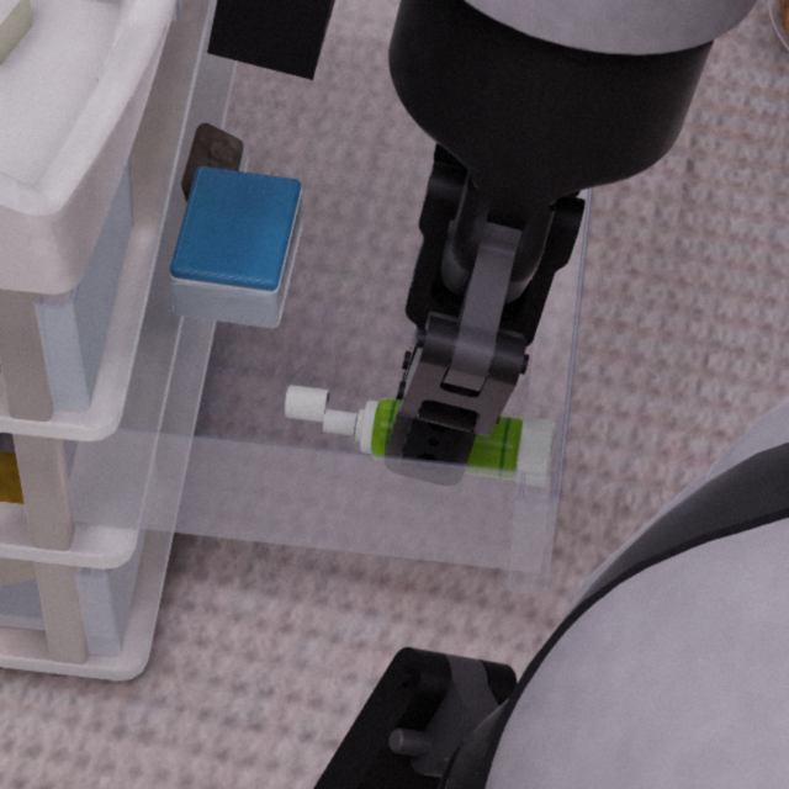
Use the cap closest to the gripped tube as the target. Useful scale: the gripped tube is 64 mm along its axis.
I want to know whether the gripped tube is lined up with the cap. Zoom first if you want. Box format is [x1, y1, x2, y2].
[290, 360, 420, 490]
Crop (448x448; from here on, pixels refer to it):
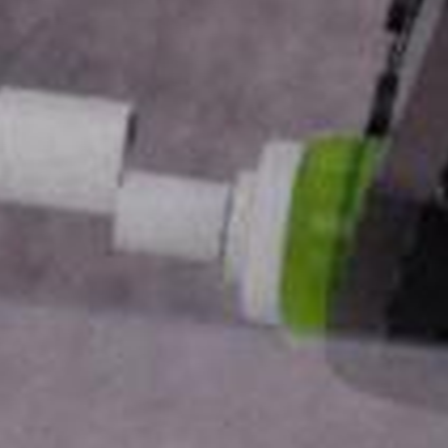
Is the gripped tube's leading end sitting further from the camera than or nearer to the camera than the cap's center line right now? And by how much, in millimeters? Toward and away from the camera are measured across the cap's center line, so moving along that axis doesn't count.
Hard to tell from this view: probably between 10.0 mm nearer and 6.0 mm further. I'd look again from closer, or from another side.
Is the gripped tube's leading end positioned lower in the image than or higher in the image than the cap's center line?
Lower
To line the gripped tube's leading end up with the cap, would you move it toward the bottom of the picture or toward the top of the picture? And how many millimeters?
Up, 4.0 mm
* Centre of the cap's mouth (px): (126, 159)
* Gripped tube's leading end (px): (120, 208)
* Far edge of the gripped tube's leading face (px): (125, 208)
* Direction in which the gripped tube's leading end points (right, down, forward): [-0.99, -0.15, 0.08]
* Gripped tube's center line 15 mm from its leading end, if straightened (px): (302, 230)
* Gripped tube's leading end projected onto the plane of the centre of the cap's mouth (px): (118, 207)
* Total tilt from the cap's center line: 2°
